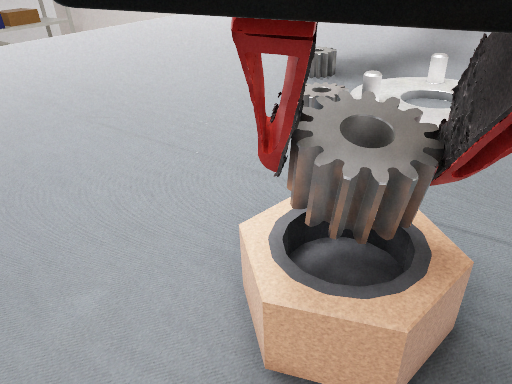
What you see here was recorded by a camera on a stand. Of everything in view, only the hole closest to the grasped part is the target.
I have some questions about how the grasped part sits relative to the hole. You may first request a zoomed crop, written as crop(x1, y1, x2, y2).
crop(190, 80, 470, 360)
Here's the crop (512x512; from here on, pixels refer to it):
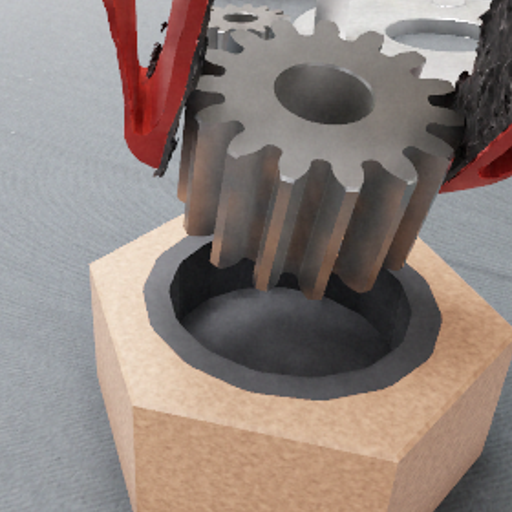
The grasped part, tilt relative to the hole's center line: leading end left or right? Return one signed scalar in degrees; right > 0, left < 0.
-6.4
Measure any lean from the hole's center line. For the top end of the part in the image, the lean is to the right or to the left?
right
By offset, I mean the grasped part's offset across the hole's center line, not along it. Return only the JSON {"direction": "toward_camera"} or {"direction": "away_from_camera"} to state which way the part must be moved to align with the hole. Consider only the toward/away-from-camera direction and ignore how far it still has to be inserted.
{"direction": "toward_camera"}
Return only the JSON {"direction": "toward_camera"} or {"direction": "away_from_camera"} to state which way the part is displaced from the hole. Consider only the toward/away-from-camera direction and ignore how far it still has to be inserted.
{"direction": "away_from_camera"}
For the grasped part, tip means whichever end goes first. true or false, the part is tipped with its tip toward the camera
false
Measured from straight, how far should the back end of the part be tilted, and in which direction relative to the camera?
14.7°, away from the camera
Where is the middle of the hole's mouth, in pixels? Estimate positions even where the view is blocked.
[286, 293]
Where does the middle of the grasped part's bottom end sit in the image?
[294, 205]
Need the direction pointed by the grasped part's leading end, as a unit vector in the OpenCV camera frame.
[-0.01, 0.69, 0.73]
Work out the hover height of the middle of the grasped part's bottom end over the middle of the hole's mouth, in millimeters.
17.8 mm
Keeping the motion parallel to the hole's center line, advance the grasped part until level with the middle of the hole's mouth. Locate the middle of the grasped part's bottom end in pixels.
[286, 284]
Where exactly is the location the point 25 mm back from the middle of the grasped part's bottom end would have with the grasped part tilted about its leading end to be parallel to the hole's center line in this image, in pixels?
[307, 74]
